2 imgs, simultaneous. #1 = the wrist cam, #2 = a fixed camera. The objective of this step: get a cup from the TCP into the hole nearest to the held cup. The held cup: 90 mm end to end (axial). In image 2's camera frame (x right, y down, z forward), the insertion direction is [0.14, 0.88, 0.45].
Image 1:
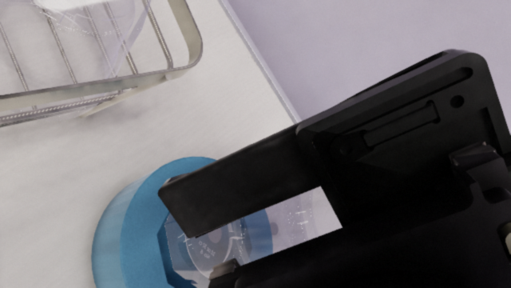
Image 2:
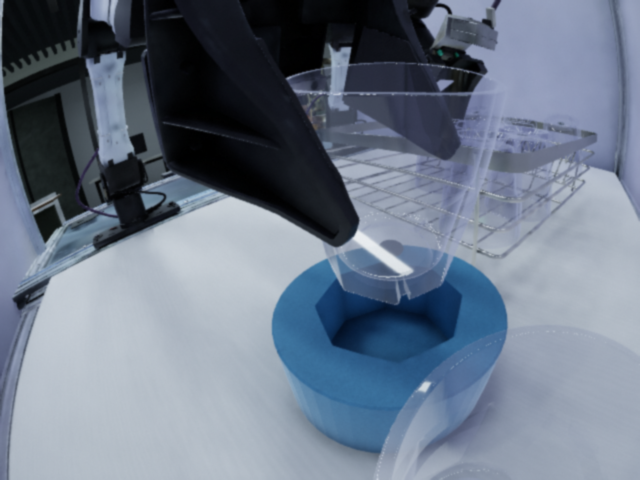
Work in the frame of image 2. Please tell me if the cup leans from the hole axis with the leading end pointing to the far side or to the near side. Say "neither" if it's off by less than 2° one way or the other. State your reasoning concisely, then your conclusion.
If it were straight, the cup would be seen about 59° from end-on
It's seen about 46° from end-on
Its back end leans 59 - 46 = 13° to the near side, so its leading end points to the far side
=> Far side
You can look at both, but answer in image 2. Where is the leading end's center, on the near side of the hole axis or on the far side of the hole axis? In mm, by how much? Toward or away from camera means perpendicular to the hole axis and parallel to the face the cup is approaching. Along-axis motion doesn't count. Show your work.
Image 2: leading end at [388, 254], hole at [389, 302]
Image 1: leading end at [205, 234], hole at [209, 241]
Let g be the gap along the axis, d the offset away from image 2's camera, and s the offset to the right in image 2
s ≈ -0.4 mm
In image 2 it looks 25.1 mm out along the axis: 0.76 g + 0.65 d = 25.1
In image 1 it looks -1.9 mm out along the axis: 0.56 g - 0.78 d + 0.28 s = -1.9
Solving: g = 19.2 mm, d = 16.1 mm
=> Far side, 16.1 mm
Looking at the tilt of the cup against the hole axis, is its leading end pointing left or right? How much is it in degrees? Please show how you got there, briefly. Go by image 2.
Leading end at [388, 254]
50 mm back along its center line: [391, 167]
If it were straight, that would be at [384, 159]
The difference has a component of 6.9 px right
At about 2.27 px/mm, that's 6.9 / 2.27 = 3.0 mm
Its back end leans asin(3.0 / 50) = 3° that way, so its leading end points left
=> Left, 3°
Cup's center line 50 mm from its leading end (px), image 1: [271, 223]
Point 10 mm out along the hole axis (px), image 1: [217, 240]
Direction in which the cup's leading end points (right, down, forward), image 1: [-0.81, 0.26, 0.52]
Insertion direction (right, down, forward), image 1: [-0.66, 0.30, 0.70]
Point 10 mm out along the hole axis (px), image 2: [390, 286]
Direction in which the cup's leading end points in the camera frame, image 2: [0.12, 0.75, 0.65]
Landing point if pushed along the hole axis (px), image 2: [389, 283]
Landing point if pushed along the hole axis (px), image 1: [189, 237]
